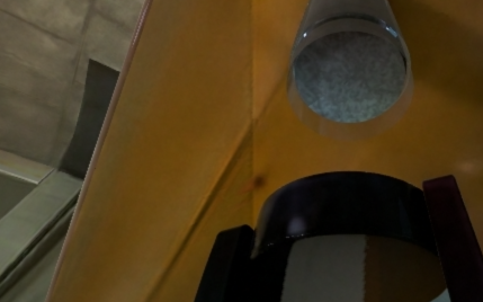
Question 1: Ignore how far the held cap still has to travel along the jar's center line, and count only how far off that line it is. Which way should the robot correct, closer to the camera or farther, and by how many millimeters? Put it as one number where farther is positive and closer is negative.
-19 mm
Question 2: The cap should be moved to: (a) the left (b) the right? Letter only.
b
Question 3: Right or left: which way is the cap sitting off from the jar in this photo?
left
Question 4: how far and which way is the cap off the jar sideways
1 mm left
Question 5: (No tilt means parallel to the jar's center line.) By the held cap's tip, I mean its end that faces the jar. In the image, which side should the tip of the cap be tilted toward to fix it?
Left
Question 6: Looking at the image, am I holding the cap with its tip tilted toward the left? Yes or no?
No
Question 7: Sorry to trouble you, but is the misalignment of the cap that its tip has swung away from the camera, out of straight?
No
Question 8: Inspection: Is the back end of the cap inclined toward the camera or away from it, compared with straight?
The back end is inclined 8° away from the camera.
